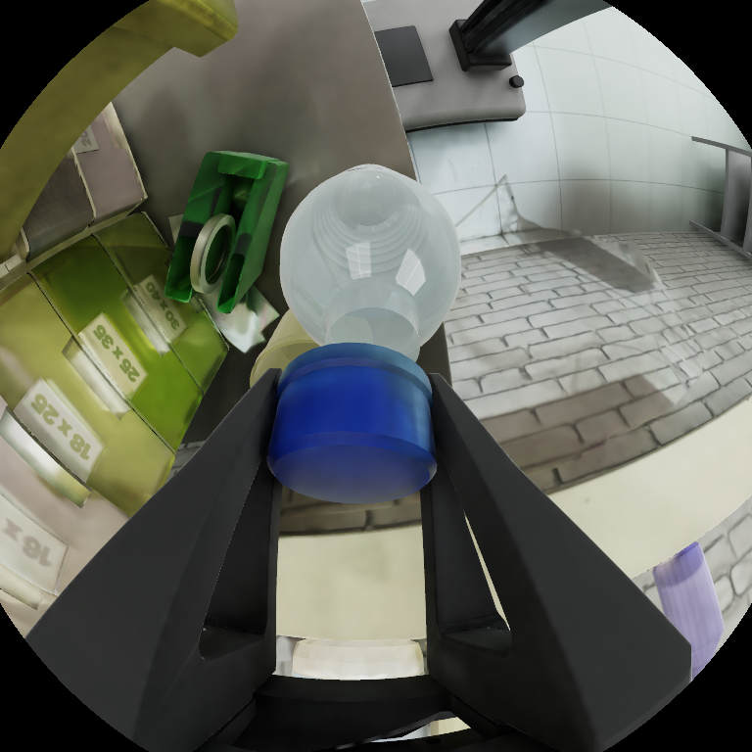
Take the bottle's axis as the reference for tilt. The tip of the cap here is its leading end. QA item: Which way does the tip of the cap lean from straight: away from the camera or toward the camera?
The tip leans 8° toward the camera.
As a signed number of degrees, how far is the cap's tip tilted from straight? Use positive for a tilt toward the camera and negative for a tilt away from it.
+8°
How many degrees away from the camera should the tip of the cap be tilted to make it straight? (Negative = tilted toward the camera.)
8°
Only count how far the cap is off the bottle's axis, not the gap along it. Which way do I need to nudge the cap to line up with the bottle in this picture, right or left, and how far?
Right, 4 mm
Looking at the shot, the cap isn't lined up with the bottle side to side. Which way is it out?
Left
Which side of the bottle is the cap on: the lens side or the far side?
the far side
